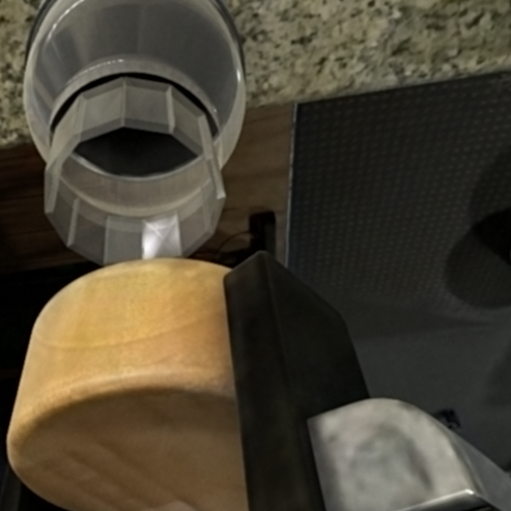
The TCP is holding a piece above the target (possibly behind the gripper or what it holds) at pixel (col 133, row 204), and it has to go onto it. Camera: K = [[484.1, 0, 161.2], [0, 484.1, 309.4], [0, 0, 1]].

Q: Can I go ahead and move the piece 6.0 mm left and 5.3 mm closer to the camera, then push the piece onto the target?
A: Yes. It's already straight, so go ahead.
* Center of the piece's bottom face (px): [164, 355]
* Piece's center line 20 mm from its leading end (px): [165, 453]
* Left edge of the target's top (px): [42, 205]
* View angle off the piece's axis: 52 degrees
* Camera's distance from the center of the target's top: 11.8 cm
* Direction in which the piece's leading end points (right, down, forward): [0.00, -0.72, 0.69]
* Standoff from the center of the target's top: 41.1 mm
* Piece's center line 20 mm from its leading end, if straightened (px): [168, 454]
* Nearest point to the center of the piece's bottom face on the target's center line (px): [131, 338]
